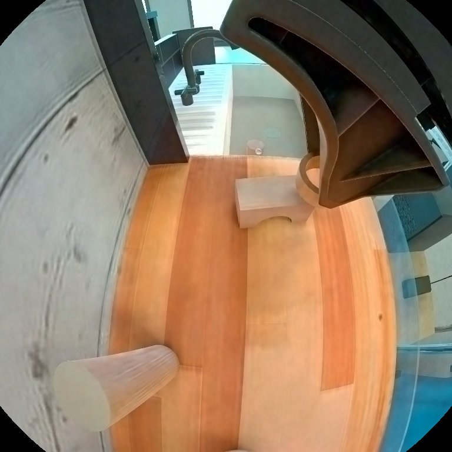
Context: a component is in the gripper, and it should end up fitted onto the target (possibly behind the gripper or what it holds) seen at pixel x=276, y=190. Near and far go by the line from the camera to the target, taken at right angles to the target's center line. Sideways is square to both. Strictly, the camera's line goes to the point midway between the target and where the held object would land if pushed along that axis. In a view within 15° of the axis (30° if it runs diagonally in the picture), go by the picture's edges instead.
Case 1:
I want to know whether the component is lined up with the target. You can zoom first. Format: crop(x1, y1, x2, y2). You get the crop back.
crop(210, 80, 450, 320)
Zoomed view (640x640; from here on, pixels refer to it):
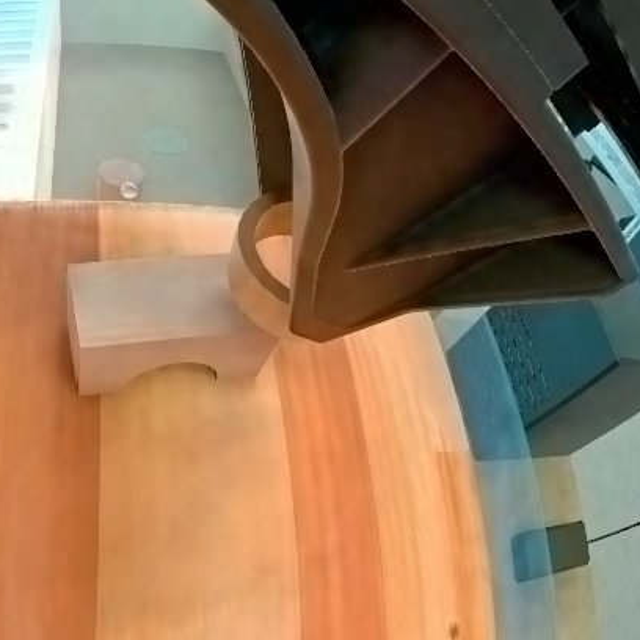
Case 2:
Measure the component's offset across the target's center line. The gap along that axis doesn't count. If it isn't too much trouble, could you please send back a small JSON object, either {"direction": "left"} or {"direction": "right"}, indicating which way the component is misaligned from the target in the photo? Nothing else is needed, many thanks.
{"direction": "right"}
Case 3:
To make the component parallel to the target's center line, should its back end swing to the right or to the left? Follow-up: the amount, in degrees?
right, 1°
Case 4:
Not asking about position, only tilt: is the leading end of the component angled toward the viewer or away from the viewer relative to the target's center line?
away
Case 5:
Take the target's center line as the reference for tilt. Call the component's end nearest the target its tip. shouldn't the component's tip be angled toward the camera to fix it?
yes
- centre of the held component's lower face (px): (295, 279)
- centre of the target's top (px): (176, 294)
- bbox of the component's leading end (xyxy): [226, 223, 358, 343]
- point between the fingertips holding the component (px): (290, 269)
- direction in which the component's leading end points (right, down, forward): [0.12, 0.37, 0.92]
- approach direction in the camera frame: [0.05, 0.45, 0.89]
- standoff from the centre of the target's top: 11.7 mm
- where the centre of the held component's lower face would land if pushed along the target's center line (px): (282, 303)
